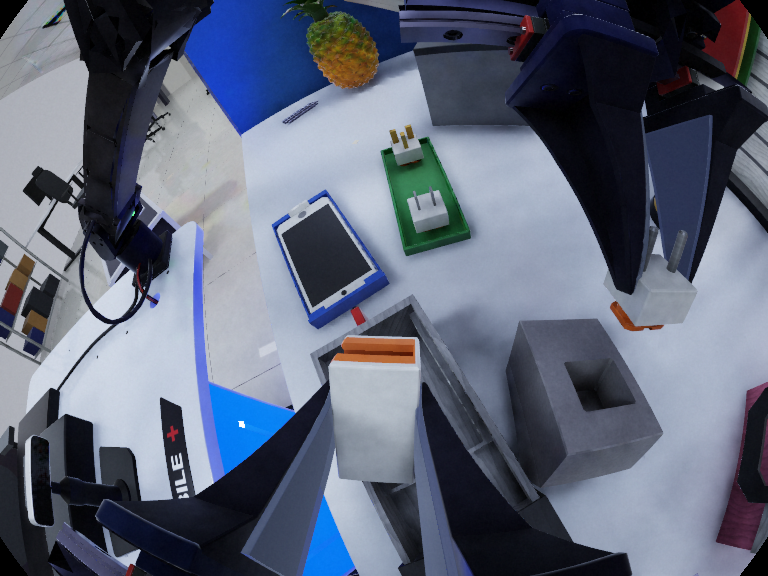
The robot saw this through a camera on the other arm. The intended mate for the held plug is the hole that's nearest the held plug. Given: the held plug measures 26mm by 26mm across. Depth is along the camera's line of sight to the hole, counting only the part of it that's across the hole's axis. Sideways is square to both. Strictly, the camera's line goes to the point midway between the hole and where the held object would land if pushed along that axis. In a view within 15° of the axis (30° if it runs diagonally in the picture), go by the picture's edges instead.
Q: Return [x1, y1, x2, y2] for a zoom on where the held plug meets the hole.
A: [478, 150, 768, 440]
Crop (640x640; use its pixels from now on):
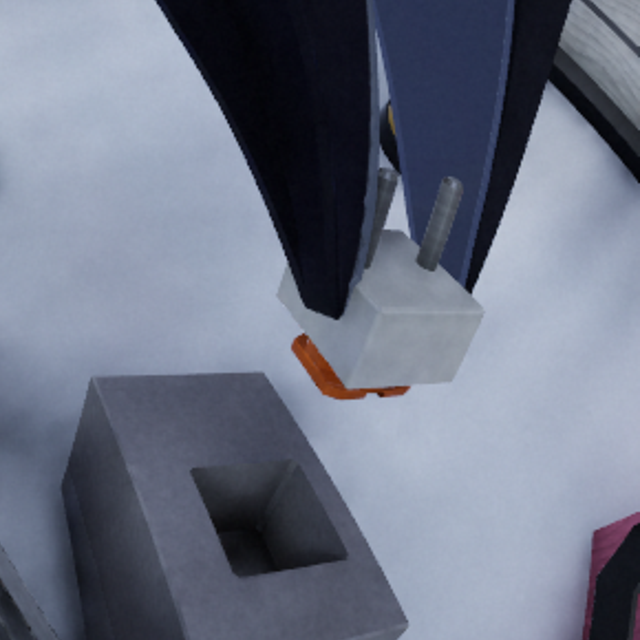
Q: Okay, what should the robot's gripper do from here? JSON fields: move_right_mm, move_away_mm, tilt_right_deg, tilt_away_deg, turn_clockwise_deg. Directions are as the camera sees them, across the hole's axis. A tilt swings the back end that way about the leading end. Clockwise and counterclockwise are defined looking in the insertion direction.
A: {"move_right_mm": -1.8, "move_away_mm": -7.3, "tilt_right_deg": -1, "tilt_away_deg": 1, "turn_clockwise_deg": -1}
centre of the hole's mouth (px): (269, 513)
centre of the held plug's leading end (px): (350, 370)
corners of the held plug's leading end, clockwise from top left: (283, 343), (370, 342), (414, 397), (325, 404)
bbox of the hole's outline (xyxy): [188, 458, 350, 578]
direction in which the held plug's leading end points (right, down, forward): [0.05, 0.84, 0.55]
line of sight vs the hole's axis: 50°
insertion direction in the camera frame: [0.05, 0.85, 0.53]
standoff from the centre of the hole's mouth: 30.2 mm
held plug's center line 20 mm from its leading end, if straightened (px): (390, 266)
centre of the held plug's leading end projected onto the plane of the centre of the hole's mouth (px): (289, 496)
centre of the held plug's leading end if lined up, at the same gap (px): (333, 385)
